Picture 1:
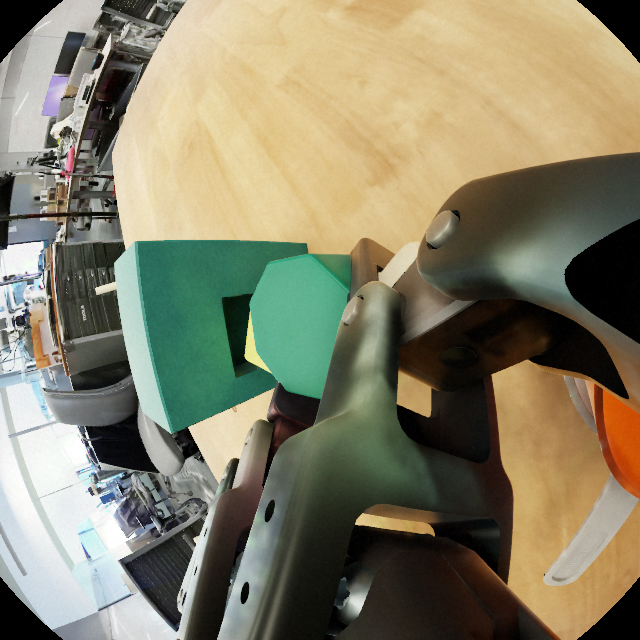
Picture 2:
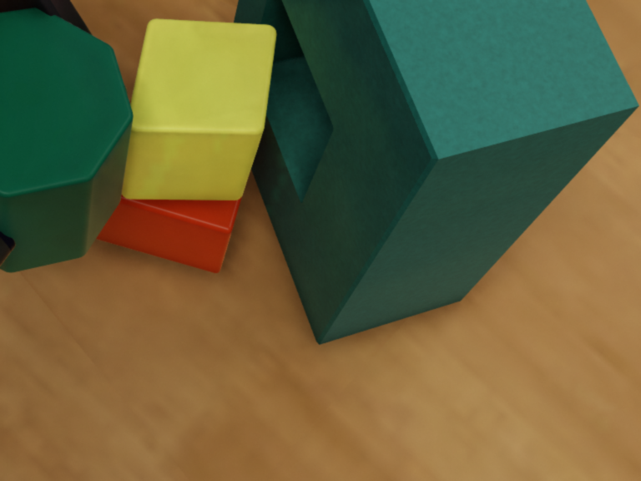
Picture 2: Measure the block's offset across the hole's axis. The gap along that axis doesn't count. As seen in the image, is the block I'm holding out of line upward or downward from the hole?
upward
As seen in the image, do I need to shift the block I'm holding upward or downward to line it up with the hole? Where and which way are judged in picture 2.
downward
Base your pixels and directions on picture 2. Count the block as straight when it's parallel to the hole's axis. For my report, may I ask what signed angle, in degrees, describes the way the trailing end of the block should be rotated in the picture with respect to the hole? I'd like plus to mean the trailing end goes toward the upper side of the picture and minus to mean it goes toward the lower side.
-3°
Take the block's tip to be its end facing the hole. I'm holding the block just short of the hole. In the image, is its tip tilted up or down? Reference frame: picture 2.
Down
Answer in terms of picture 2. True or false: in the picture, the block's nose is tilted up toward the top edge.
False
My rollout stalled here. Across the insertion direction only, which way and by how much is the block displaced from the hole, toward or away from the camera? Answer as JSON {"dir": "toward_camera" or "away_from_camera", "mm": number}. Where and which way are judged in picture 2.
{"dir": "toward_camera", "mm": 20.8}
